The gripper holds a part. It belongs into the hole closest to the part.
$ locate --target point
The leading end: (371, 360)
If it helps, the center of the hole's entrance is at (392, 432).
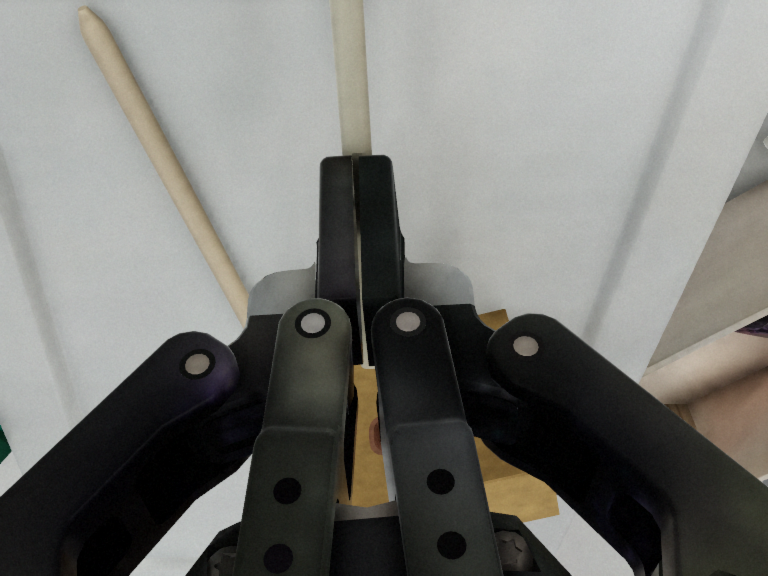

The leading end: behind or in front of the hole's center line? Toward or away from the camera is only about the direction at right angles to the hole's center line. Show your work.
Leading end at (371, 360), hole at (392, 432)
Gap along the axis ≈ 22.3 mm
Pushed straight in, it lands at (391, 409)
Its miss has a component of 22.5 px away from the viewer
Scale that way ≈ 3.01 px/mm
Offset = 22.5 / 3.01 = 7.5 mm
=> behind
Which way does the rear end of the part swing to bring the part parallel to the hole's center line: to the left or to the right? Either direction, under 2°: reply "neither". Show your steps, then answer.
Leading end at (371, 360)
50 mm back along its center line: (361, 211)
If it were straight, that would be at (316, 219)
The difference has a component of 44.5 px to the right
At about 4.68 px/mm, that's 44.5 / 4.68 = 9.5 mm
Its rear end leans asin(9.5 / 50) = 11° that way, so its leading end points to the left
=> left
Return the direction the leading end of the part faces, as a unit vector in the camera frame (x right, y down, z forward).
[0.03, 0.70, 0.72]
